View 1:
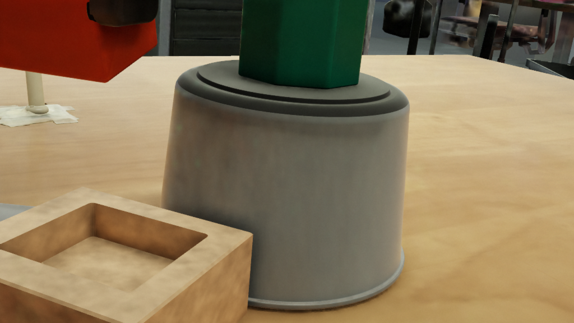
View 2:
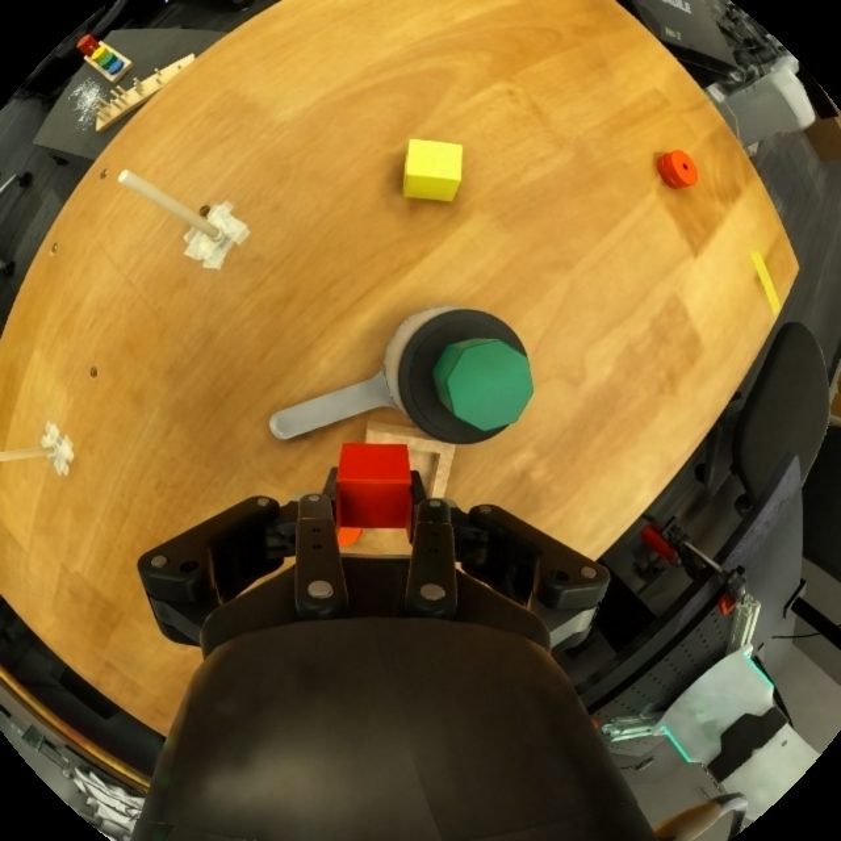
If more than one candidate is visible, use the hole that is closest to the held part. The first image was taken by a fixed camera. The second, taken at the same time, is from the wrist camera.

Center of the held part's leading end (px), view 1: (78, 56)
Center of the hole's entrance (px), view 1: (108, 240)
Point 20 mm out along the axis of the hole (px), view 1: (107, 165)
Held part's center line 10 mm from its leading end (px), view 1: (73, 19)
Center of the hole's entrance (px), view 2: (406, 473)
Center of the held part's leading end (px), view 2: (374, 466)
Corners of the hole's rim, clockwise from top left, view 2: (381, 444), (441, 453), (430, 500), (373, 493)
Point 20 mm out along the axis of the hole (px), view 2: (409, 486)
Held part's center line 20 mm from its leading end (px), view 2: (374, 489)
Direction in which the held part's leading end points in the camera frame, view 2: [-0.10, -0.44, 0.89]
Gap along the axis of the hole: 40.7 mm
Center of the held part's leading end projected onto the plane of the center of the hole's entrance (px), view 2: (375, 443)
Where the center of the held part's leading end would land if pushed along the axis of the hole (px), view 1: (81, 198)
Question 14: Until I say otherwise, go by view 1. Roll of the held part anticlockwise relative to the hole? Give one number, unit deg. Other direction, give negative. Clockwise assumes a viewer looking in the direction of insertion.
8
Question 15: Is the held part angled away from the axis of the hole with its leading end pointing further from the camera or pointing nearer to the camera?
Further
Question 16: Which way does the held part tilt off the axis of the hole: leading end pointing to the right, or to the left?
Right
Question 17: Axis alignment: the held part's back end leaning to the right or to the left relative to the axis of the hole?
Left
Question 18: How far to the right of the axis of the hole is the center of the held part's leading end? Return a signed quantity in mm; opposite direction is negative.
-6.8
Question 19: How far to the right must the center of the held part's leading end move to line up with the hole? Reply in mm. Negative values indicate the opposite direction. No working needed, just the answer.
6.8
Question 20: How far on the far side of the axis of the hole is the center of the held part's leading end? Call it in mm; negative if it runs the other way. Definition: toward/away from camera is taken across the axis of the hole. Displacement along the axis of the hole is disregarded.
28.3
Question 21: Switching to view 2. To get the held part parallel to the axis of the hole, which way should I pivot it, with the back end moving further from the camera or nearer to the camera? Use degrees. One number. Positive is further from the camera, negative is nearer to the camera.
-13
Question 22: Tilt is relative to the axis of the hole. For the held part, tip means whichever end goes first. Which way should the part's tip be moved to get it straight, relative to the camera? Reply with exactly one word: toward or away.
away
